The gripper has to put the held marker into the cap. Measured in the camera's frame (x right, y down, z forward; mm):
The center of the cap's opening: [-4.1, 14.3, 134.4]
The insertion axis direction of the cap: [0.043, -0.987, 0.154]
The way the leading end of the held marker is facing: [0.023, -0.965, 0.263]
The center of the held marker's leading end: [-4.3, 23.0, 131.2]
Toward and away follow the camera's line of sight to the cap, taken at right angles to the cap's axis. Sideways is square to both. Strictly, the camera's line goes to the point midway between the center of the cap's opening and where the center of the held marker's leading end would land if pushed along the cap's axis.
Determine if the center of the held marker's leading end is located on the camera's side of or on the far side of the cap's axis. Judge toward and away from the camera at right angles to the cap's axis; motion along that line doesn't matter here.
Camera's side

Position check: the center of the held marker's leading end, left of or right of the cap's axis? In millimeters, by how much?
Right, 0.1 mm

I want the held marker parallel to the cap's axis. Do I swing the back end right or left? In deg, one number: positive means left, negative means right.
1

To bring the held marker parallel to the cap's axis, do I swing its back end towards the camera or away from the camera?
Away
